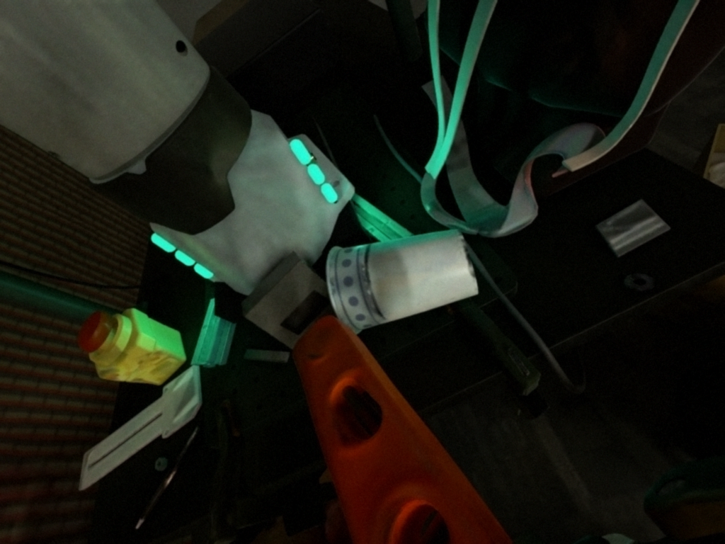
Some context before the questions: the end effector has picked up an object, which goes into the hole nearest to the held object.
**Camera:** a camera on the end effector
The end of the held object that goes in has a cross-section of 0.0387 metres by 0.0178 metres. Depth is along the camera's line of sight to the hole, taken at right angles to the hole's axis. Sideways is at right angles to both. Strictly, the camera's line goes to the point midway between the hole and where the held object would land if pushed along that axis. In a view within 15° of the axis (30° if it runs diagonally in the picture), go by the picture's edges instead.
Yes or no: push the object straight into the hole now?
No. Move the object 0.5 mm to the far side. Then push it straight in.
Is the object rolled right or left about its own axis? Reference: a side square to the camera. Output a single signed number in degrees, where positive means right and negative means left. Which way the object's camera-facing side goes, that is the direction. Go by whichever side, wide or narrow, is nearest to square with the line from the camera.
-19
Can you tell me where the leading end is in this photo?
[318, 334]
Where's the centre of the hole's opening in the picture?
[306, 312]
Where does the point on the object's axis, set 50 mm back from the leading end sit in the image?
[343, 381]
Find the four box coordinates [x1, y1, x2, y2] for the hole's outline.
[280, 290, 330, 334]
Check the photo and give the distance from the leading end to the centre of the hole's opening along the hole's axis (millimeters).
34.9 mm
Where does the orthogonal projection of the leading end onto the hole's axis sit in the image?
[318, 334]
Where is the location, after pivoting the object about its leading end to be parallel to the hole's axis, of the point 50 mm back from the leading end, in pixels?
[343, 379]
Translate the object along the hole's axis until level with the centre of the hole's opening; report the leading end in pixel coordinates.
[306, 312]
